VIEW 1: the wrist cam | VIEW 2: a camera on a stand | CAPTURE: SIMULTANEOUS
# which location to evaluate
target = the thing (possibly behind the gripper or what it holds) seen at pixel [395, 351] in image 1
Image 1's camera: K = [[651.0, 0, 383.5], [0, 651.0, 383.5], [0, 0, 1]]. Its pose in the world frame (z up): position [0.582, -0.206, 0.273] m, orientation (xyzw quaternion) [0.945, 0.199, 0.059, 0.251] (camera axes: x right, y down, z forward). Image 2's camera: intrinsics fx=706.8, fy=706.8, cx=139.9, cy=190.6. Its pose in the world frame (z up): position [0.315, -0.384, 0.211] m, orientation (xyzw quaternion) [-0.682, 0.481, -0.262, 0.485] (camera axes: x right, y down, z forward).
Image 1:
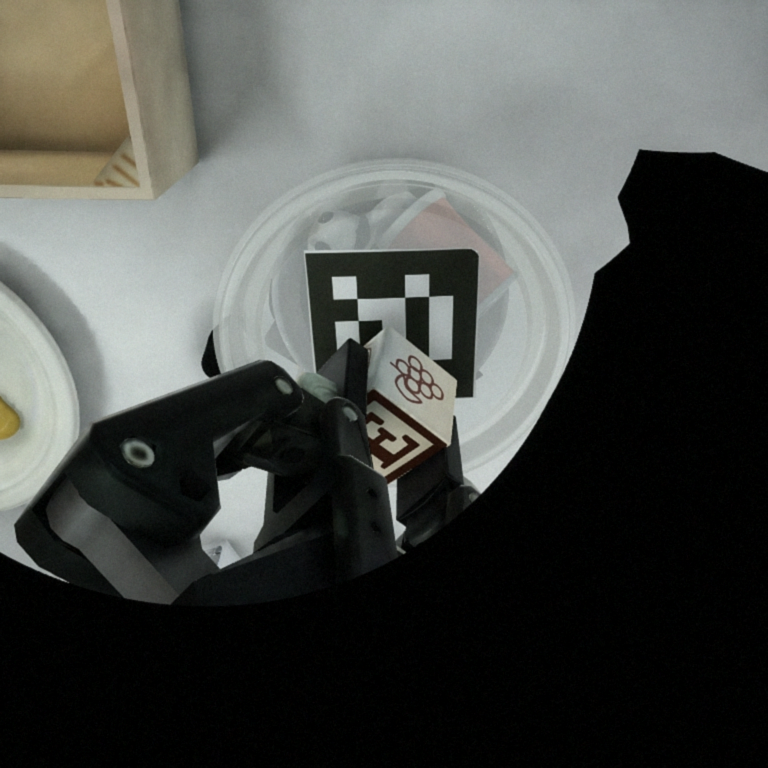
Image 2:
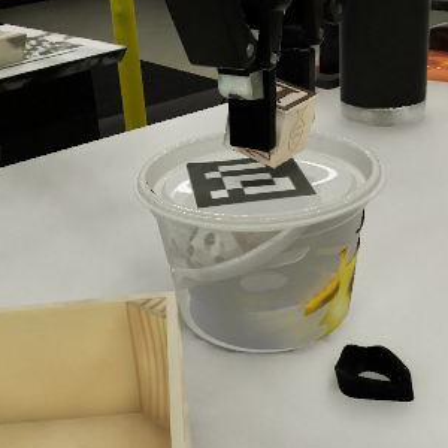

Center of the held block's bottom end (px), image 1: (392, 376)
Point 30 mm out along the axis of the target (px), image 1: (397, 398)
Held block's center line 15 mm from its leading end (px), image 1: (386, 407)
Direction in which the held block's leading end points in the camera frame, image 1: [0.15, -0.64, 0.75]
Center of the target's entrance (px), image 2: (255, 165)
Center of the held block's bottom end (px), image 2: (264, 147)
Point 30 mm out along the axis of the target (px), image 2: (252, 106)
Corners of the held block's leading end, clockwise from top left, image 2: (222, 145), (255, 127), (306, 149), (274, 169)
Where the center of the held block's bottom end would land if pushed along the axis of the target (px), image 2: (265, 165)
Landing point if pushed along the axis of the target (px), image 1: (392, 363)

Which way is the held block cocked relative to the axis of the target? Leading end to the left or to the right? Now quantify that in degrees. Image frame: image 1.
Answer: 10 deg right

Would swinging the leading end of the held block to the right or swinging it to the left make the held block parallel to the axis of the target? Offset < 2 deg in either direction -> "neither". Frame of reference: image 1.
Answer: Left

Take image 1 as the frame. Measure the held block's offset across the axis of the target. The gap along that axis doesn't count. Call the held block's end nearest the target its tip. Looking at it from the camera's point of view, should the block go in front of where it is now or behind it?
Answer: front

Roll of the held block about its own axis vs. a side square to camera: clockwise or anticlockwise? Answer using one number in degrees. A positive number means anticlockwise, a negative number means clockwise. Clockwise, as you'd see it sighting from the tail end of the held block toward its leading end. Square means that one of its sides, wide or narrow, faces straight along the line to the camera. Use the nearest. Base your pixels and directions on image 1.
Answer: -32

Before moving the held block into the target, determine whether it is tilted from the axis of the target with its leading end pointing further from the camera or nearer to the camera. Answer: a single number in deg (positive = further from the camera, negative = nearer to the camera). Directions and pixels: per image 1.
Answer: -10

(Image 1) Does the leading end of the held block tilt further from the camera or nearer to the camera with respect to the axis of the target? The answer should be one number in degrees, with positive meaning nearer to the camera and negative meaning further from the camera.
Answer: 10

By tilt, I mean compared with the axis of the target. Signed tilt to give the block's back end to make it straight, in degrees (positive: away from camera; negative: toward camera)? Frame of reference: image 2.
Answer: +8°

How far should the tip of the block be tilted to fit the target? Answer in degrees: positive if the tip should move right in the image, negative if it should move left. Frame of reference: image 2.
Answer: +12°

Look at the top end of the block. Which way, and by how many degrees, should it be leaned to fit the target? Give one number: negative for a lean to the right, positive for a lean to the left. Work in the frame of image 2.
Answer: +12°
